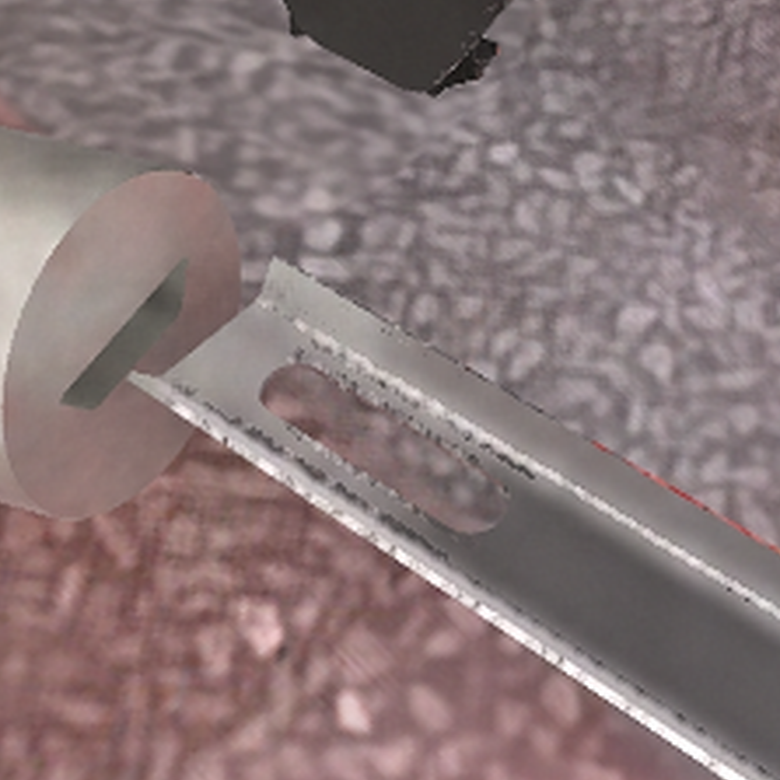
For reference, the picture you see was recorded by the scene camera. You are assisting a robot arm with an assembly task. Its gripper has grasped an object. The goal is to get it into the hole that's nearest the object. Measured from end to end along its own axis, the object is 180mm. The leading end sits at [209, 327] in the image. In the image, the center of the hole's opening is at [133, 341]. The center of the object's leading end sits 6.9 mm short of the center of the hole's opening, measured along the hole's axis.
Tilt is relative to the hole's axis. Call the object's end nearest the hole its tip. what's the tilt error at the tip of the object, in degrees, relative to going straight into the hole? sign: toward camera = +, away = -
-4.5°
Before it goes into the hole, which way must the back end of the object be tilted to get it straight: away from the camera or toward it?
The back end must be tilted 4.5° away from the camera.
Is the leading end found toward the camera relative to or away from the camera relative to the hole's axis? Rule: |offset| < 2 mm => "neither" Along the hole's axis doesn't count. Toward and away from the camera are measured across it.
away
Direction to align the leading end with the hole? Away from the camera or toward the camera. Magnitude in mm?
2.6 mm toward
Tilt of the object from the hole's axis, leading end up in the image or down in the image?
up
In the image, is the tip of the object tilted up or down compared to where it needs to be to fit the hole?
up
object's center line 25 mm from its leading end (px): [373, 430]
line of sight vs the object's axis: 53.8 degrees
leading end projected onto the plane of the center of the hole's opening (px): [157, 313]
